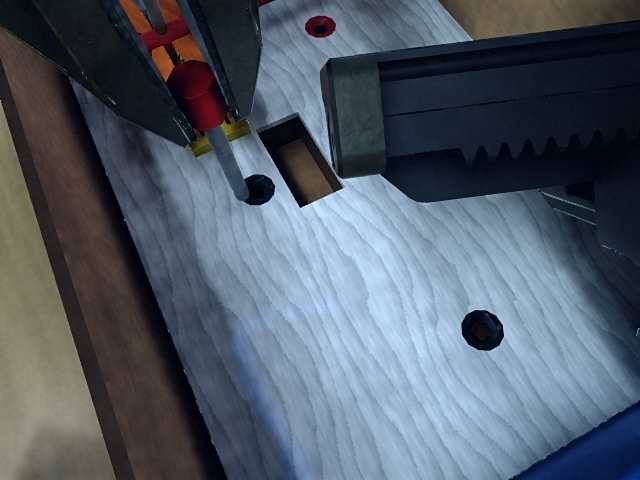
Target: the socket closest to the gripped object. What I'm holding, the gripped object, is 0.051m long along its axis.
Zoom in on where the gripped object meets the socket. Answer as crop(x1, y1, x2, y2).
crop(160, 120, 300, 260)
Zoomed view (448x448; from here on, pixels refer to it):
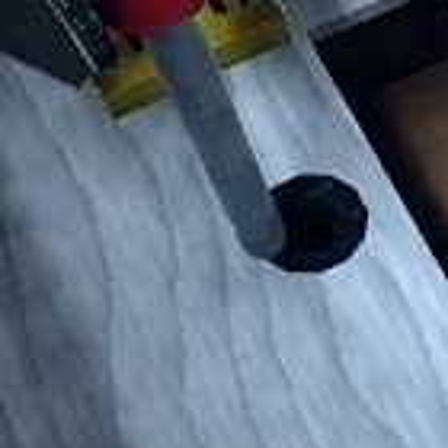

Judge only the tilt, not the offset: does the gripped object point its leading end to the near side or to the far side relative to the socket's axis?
far side
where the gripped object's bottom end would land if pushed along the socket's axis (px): (270, 255)
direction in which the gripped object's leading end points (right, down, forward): [0.06, 0.36, 0.93]

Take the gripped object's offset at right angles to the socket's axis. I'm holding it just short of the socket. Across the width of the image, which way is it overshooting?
To the left.

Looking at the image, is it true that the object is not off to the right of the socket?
Yes

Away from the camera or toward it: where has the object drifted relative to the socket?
Toward it

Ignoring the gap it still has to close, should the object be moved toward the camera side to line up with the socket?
No
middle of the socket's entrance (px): (310, 223)

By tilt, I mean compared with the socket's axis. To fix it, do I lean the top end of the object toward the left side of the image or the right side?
Right side

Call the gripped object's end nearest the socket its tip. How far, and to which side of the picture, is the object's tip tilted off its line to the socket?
3° to the right
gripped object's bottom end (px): (269, 251)
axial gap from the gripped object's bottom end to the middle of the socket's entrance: 0.8 mm
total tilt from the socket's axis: 5 deg
